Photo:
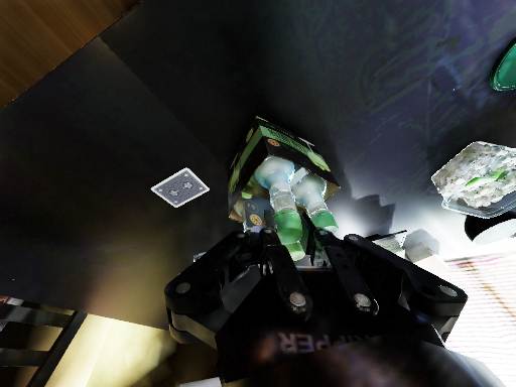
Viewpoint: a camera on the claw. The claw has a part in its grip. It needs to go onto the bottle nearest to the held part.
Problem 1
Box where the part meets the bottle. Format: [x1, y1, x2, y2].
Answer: [230, 160, 340, 270]
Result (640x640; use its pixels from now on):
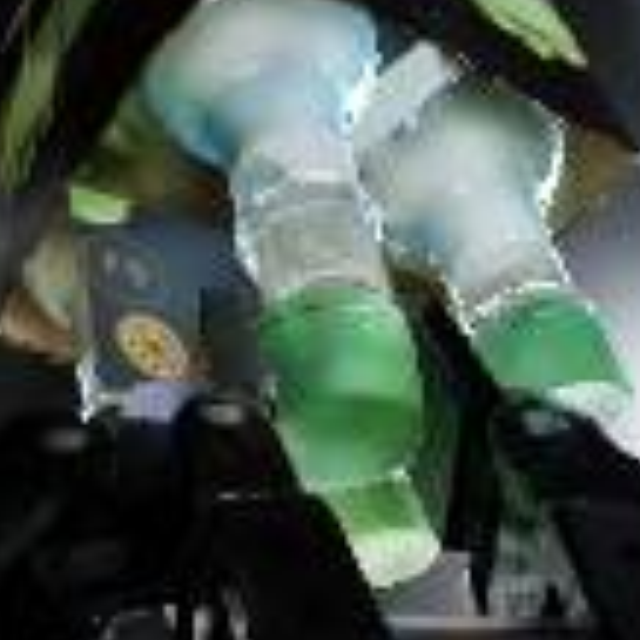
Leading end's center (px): (324, 339)
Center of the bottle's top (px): (329, 310)
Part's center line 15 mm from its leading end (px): (336, 423)
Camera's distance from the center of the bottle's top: 17.9 cm
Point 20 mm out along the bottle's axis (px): (358, 411)
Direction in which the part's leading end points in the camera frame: [0.00, -0.70, 0.72]
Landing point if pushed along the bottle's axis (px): (311, 289)
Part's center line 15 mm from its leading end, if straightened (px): (347, 421)
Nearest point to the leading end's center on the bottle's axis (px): (344, 359)

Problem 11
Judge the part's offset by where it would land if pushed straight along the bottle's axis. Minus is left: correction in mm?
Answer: 2 mm

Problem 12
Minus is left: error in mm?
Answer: -2 mm

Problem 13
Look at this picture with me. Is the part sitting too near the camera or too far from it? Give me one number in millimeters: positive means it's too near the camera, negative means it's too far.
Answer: +6 mm

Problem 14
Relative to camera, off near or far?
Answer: Near
